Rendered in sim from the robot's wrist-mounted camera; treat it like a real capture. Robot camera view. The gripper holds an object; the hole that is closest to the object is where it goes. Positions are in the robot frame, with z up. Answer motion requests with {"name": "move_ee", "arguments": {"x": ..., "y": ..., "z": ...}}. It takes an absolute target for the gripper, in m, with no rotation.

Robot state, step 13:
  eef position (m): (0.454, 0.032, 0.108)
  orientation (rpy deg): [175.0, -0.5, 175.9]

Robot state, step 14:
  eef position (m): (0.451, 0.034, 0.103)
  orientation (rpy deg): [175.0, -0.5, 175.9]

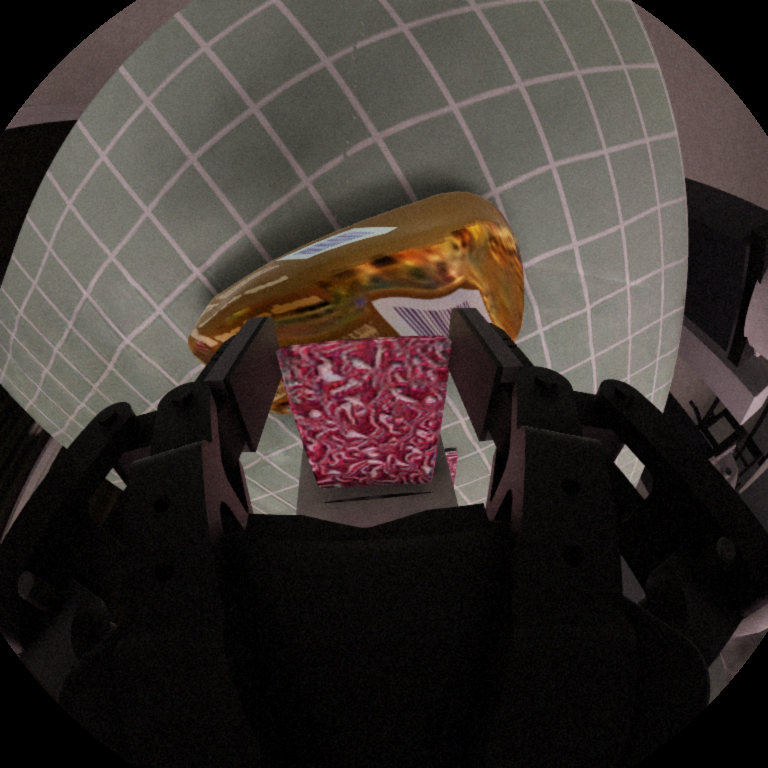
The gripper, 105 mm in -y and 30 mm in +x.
{"name": "move_ee", "arguments": {"x": 0.481, "y": -0.071, "z": 0.103}}
